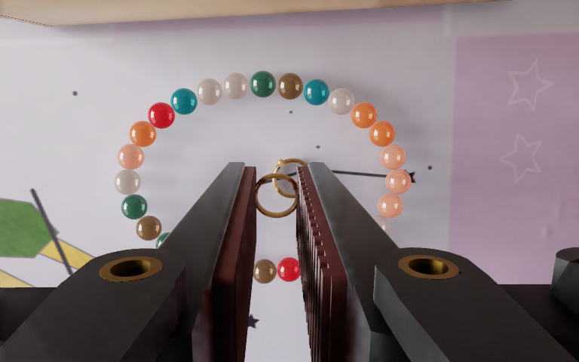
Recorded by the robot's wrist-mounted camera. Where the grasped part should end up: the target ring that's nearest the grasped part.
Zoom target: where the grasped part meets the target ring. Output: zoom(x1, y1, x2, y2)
zoom(220, 130, 340, 250)
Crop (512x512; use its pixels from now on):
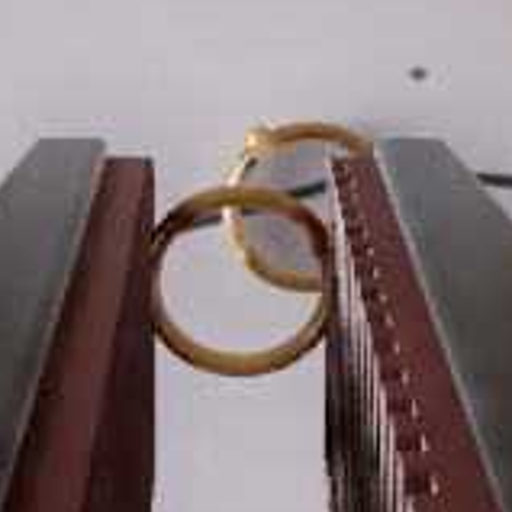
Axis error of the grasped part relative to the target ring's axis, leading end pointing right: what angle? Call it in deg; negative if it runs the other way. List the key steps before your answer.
Leading end at (246, 272)
10 mm back along its center line: (247, 334)
If it were straight, that would be at (246, 314)
The difference has a component of 1.3 px right
At about 17.25 px/mm, that's 1.3 / 17.25 = 0.1 mm
Its back end leans asin(0.1 / 10) = 1° that way, so its leading end points left
=> -1
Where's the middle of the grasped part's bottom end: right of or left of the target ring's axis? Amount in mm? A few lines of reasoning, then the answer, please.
Leading end at (246, 272), target ring at (306, 206)
Gap along the axis ≈ 18.1 mm
Pushed straight on, it lands at (245, 212)
Its miss has a component of 60.4 px left
Scale that way ≈ 13.94 px/mm
Offset = 60.4 / 13.94 = 4.3 mm
=> left, 4.3 mm
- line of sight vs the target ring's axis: 12 deg
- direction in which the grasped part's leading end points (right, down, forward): [-0.03, -0.33, 0.94]
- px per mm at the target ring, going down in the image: 13.6
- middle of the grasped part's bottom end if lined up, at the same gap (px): (315, 265)
